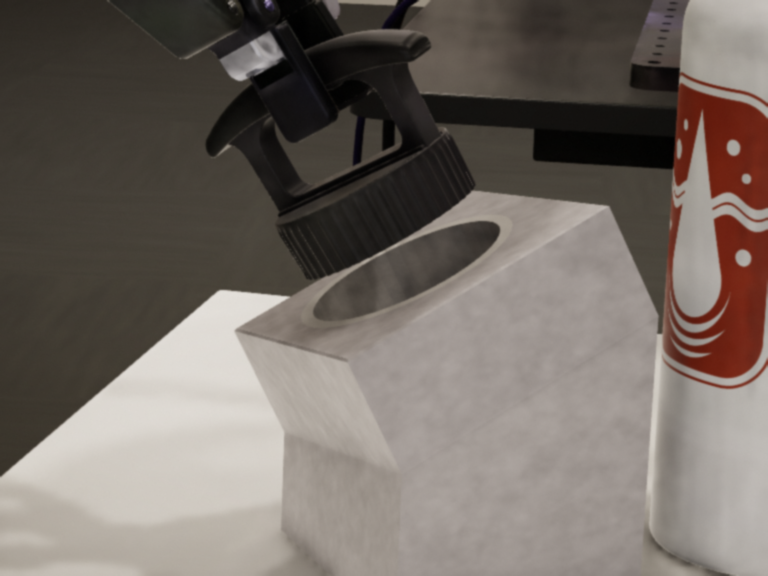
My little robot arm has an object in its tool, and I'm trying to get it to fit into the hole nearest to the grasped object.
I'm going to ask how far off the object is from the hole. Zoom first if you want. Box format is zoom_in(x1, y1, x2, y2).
zoom_in(130, 40, 510, 420)
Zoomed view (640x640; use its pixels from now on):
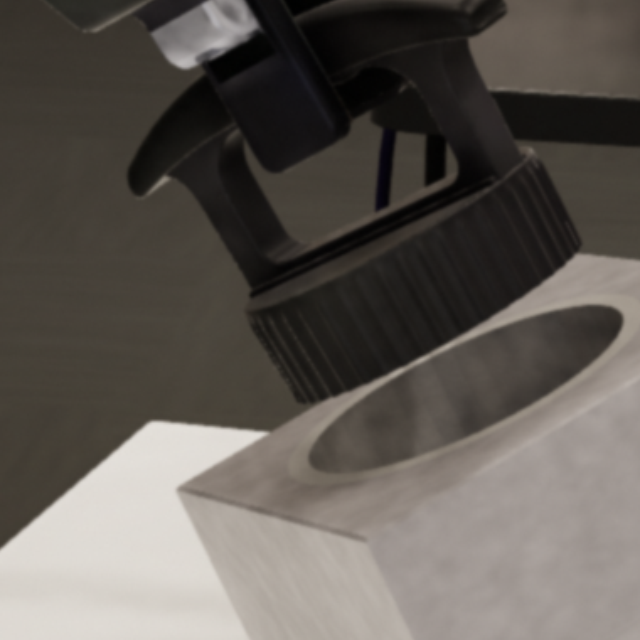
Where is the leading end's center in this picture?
(439,321)
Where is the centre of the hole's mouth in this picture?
(465,387)
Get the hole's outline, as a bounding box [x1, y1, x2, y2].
[308, 304, 623, 473]
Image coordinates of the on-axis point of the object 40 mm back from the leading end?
(344,154)
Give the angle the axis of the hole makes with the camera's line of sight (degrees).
75.3°
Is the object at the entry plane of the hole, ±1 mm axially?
No
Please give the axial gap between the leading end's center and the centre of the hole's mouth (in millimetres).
15 mm
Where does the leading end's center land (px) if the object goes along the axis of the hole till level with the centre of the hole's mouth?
(470,386)
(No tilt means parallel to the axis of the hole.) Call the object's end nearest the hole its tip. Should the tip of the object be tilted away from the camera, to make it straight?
Yes
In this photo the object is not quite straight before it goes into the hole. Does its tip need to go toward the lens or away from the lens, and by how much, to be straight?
Away from the lens, 6.0°
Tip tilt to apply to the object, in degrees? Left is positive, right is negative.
+4.0°
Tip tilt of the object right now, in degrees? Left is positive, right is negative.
-4.0°
